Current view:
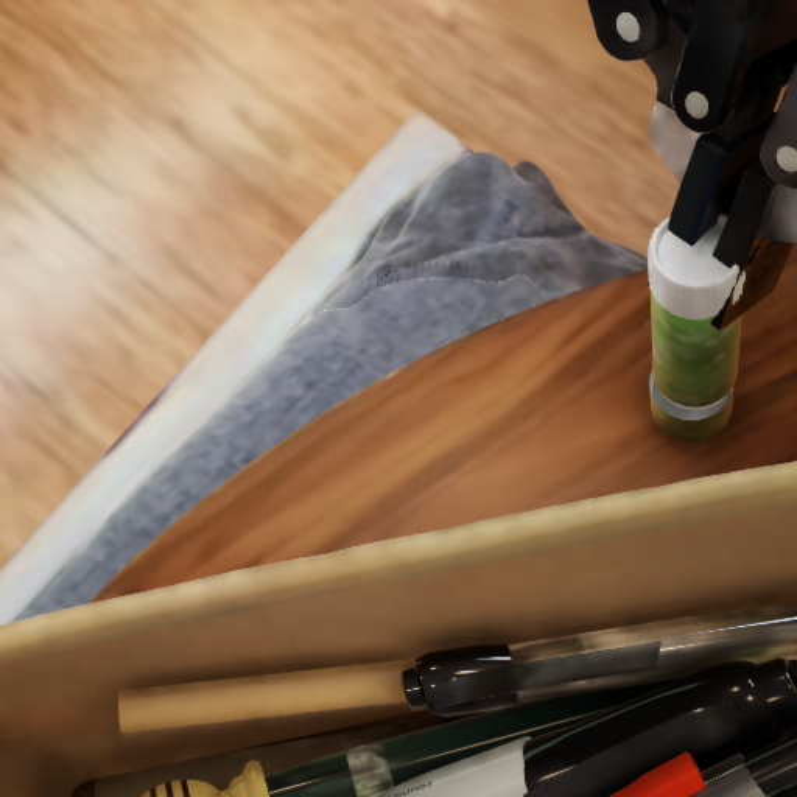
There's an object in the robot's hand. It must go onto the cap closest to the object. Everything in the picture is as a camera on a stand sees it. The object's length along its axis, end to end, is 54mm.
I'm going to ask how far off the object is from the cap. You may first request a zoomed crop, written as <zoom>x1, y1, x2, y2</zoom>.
<zoom>537, 200, 797, 460</zoom>
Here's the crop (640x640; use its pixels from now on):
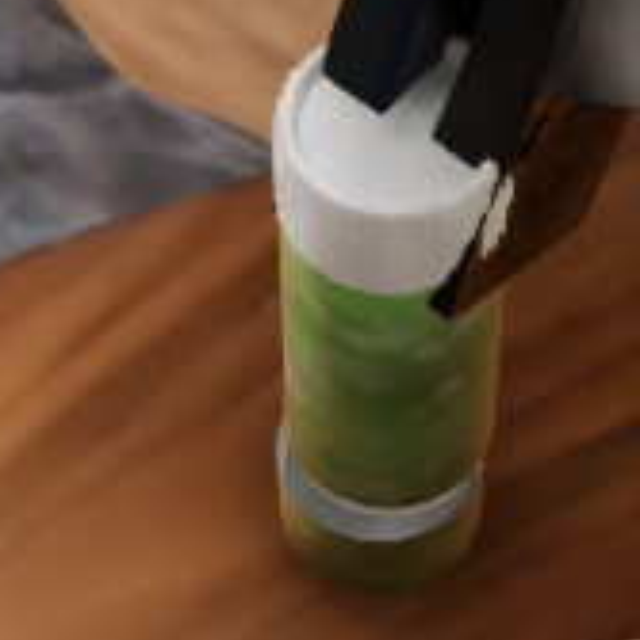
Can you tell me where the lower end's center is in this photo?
(388, 441)
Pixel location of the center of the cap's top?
(379, 470)
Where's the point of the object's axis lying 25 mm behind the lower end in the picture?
(394, 303)
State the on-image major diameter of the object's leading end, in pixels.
184
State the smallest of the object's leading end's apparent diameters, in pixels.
158
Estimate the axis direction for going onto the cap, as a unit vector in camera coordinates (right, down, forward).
[0.16, 0.39, 0.90]
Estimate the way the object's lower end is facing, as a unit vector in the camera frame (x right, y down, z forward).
[0.14, 0.46, 0.88]
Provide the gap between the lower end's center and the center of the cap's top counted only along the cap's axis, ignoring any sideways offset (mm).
3.3
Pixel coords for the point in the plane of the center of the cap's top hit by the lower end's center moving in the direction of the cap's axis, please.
(388, 456)
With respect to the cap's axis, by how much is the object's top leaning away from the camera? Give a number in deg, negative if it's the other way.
+4
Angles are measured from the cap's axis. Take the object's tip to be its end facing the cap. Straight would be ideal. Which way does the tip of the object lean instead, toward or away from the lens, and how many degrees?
Toward the lens, 4°
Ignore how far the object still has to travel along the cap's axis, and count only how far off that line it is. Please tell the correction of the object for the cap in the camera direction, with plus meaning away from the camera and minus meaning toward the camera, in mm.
-1.4 mm
